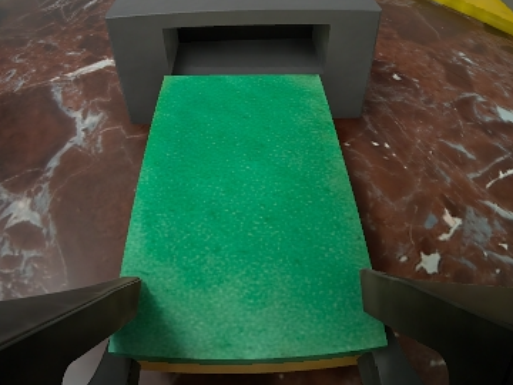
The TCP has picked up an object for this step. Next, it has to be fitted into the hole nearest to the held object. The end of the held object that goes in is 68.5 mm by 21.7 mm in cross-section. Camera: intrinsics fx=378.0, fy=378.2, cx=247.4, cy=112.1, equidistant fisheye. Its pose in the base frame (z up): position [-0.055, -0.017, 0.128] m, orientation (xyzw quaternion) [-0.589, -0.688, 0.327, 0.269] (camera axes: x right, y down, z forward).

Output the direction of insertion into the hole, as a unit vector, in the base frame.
[-0.98, -0.19, 0.00]
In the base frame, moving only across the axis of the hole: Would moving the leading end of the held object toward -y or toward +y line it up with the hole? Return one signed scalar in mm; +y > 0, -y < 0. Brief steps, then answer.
Move to the right ≈ 3.0 mm, along [-0.19, 0.98, 0.02]
Move away from the viewer ≈ -17.2 mm, along [0.00, 0.02, -1.00]
y: 3.0 × 0.98 + -17.2 × 0.02 = 2.6 mm
=> 2.6
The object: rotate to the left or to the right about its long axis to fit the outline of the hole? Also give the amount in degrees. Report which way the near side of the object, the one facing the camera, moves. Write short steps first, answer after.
Across its leading end, its midline runs from (167, 94) to (316, 93)
Matched to the hole, that would run from (167, 96) to (316, 91)
So it's rolled about 1° to the right
=> 1 degree left
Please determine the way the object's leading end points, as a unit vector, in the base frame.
[-0.98, -0.19, 0.00]
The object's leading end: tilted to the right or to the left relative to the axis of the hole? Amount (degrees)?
0 degrees
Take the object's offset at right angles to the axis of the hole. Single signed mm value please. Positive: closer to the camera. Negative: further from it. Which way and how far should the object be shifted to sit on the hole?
17.2
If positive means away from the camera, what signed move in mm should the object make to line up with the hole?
-17.2 mm
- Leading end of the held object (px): (242, 93)
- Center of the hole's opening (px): (247, 51)
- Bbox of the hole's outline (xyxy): [161, 23, 330, 78]
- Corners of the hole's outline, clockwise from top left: (161, 28), (330, 23), (324, 73), (169, 78)
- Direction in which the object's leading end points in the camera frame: [-0.03, -0.64, 0.77]
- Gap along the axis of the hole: 8.5 mm
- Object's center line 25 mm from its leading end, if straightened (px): (243, 131)
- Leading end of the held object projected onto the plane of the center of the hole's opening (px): (241, 82)
